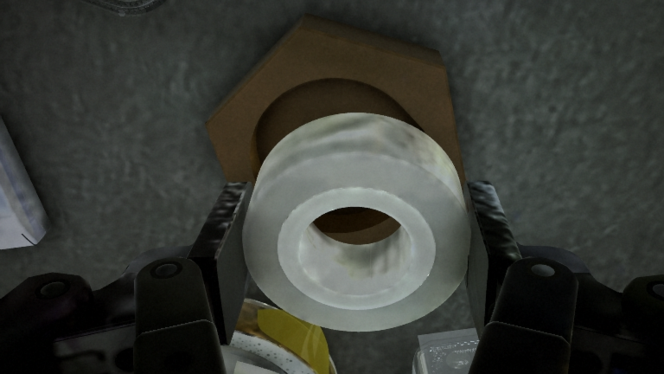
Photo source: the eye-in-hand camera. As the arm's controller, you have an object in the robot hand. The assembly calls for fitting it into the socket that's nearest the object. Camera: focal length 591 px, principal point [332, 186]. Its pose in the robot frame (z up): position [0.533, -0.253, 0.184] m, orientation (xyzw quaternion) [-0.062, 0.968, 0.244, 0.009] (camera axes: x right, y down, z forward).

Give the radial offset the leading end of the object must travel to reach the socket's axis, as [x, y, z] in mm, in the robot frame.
[6.6, 4.9, 0.0]

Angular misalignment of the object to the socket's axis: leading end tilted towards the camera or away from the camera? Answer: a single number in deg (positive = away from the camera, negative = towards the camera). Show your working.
If it were straight, the object would be seen about 30° from end-on
It's seen about 35° from end-on
Its back end leans 35 - 30 = 5° away from the camera, so its leading end points towards the camera
Answer: -5

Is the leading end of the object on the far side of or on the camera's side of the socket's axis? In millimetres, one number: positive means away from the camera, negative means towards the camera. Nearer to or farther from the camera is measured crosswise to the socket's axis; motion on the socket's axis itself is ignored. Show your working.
Leading end at [361, 204], socket at [338, 160]
Gap along the axis ≈ 34.5 mm
Pushed straight in, it lands at [361, 149]
Its miss has a component of 12.6 px towards the camera
Scale that way ≈ 2.9 px/mm
Offset = 12.6 / 2.9 = 4.3 mm
Answer: -4.3

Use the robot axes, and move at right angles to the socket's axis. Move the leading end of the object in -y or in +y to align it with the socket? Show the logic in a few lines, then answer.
Move right ≈ -7.0 mm, along [-1.00, -0.09, 0.00]
Move away from the camera ≈ 4.3 mm, along [-0.09, 1.00, 0.00]
y: -7.0 × -0.09 + 4.3 × 1.0 = 4.9 mm
Answer: +y

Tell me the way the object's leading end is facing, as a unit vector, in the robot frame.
[0.01, -0.09, -1.00]

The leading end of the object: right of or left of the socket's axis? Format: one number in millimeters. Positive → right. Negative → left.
7.0

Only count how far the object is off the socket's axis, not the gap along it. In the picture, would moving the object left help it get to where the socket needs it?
Yes

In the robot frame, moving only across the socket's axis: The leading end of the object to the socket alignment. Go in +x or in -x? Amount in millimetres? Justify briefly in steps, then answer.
Move right ≈ -7.0 mm, along [-1.00, -0.09, 0.00]
Move away from the camera ≈ 4.3 mm, along [-0.09, 1.00, 0.00]
x: -7.0 × -1.0 + 4.3 × -0.09 = 6.6 mm
Answer: 6.6 mm +x

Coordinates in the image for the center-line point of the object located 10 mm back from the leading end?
[361, 227]

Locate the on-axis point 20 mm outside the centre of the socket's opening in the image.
[336, 191]

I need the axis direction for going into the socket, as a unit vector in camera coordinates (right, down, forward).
[0.05, -0.47, 0.88]
